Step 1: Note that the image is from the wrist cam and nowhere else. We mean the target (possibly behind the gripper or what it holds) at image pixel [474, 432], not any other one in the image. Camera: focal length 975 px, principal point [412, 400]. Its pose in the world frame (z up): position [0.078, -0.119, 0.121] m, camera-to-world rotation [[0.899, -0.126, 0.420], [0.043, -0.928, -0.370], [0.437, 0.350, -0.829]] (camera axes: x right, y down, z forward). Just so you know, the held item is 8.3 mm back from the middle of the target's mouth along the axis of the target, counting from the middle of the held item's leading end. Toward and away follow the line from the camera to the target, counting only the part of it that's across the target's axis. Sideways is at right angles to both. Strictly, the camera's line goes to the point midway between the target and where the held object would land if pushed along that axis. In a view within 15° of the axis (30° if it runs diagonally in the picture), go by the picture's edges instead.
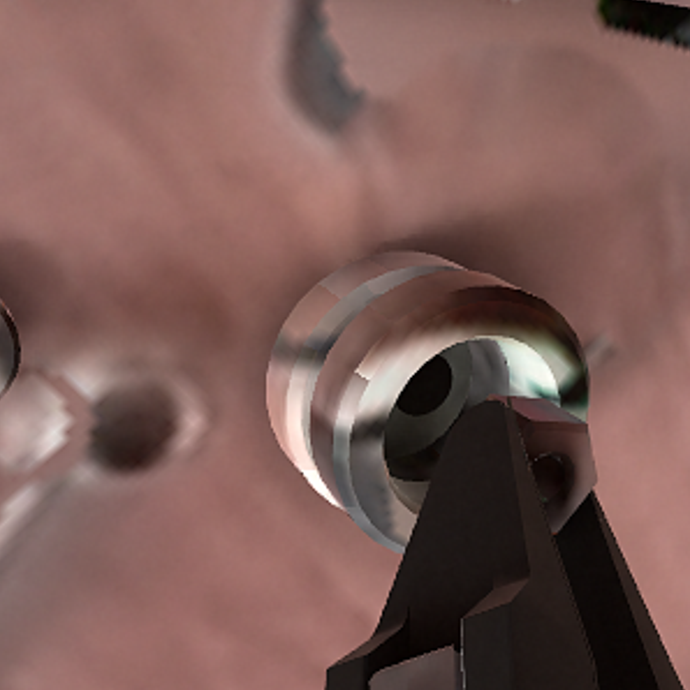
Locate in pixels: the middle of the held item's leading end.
[500, 448]

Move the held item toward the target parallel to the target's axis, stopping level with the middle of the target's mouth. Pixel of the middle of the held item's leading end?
[466, 422]

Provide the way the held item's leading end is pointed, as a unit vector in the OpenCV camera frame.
[-0.45, -0.34, 0.83]

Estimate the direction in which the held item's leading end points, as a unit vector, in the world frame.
[-0.02, -0.01, -1.00]

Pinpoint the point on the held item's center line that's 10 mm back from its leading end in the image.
[547, 482]

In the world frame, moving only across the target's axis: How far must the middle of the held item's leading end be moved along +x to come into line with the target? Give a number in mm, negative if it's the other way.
1.2

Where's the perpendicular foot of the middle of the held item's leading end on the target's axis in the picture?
[508, 458]

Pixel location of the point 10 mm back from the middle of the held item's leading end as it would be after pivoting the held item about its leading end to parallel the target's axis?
[546, 483]

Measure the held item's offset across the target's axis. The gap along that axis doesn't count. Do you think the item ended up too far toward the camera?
Yes

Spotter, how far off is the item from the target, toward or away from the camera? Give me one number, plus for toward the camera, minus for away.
+1.9 mm

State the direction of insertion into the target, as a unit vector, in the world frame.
[0.00, 0.00, -1.00]

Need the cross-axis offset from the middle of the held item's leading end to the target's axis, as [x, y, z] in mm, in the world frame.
[1.2, -1.5, 0.0]
